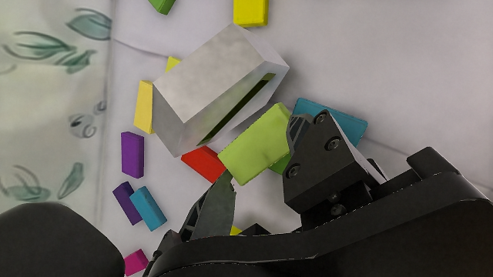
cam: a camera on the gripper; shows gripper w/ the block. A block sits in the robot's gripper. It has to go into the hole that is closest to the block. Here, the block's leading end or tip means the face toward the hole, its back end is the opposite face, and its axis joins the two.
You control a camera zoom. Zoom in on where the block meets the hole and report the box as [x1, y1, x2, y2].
[140, 50, 270, 180]
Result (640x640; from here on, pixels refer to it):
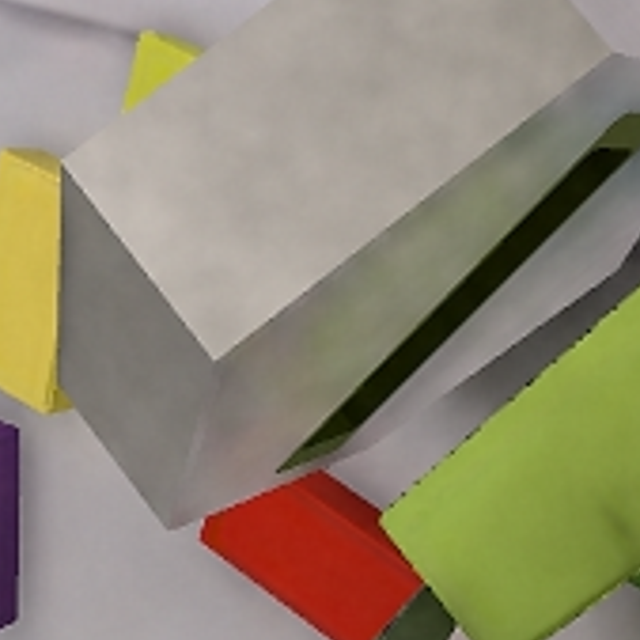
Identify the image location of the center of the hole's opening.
(458, 308)
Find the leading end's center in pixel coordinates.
(525, 392)
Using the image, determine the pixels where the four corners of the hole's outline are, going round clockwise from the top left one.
(594, 147), (635, 149), (355, 429), (297, 451)
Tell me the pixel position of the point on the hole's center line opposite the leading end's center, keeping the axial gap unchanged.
(523, 389)
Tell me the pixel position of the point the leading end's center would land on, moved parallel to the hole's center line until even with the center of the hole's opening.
(460, 312)
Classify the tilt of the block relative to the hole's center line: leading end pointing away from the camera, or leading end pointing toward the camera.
toward
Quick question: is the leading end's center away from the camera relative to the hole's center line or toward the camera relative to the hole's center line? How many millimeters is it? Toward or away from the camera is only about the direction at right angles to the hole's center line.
Unclear from this view: probably between 0.0 mm and 11.0 mm away. A closer look or another angle would help.
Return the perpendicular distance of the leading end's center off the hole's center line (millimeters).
2.9
